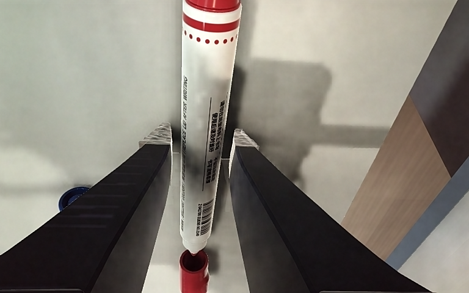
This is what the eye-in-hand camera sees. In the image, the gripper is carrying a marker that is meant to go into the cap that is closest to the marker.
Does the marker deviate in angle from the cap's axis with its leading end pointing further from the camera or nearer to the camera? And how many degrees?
Further, 1 deg

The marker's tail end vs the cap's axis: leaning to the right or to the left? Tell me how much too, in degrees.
Right, 1 deg

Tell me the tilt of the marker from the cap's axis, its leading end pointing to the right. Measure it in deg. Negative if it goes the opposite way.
-1

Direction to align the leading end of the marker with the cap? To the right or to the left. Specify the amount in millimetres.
0 mm

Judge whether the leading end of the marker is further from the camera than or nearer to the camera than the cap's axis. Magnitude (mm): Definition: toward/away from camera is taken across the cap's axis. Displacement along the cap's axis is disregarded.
Further, 2 mm

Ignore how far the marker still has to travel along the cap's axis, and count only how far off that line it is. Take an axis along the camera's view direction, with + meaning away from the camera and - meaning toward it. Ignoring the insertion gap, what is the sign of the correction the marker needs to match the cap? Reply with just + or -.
-

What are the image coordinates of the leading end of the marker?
[193, 254]

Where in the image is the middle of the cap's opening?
[194, 260]

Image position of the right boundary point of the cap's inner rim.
[205, 260]

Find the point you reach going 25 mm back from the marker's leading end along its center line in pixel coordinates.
[195, 228]

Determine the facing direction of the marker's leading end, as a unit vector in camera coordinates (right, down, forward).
[-0.12, 0.72, 0.68]

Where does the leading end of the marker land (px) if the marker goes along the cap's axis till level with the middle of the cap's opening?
[193, 256]

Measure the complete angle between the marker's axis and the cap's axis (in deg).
1 deg
